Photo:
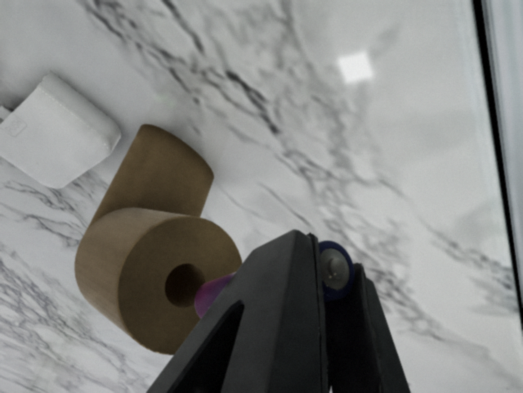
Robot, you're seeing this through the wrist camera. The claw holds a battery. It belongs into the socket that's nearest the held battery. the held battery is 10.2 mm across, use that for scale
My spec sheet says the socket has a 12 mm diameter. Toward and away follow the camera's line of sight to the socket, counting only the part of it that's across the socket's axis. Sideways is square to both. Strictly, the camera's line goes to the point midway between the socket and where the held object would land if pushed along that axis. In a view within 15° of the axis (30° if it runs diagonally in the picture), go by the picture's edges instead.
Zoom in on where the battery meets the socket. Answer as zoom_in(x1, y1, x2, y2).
zoom_in(110, 200, 250, 340)
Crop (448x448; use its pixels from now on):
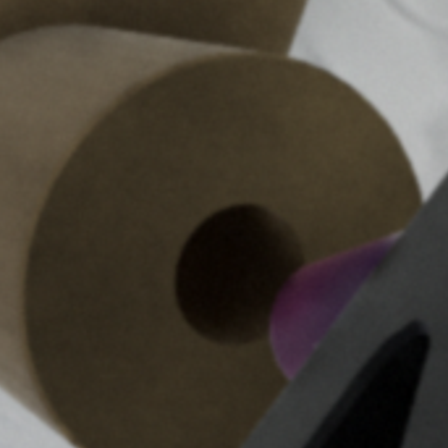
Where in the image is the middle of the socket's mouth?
(241, 274)
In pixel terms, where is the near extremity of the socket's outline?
(182, 248)
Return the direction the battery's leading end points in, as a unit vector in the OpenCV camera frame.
[-0.56, 0.30, 0.77]
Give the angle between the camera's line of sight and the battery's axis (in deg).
30°
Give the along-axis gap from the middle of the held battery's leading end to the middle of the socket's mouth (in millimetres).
19.2 mm
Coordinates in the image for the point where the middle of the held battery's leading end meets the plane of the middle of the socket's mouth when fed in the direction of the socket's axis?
(219, 283)
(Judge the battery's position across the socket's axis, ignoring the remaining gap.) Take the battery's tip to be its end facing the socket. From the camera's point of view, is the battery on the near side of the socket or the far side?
The near side.
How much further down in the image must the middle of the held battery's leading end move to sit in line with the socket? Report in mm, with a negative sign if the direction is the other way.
-1.4
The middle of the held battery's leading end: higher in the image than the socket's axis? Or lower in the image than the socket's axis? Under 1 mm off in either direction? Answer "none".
Lower
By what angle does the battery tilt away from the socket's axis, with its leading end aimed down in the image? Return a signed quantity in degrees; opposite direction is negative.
19
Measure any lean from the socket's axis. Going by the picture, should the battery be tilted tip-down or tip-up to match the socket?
tip-up
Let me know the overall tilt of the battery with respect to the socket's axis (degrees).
20°
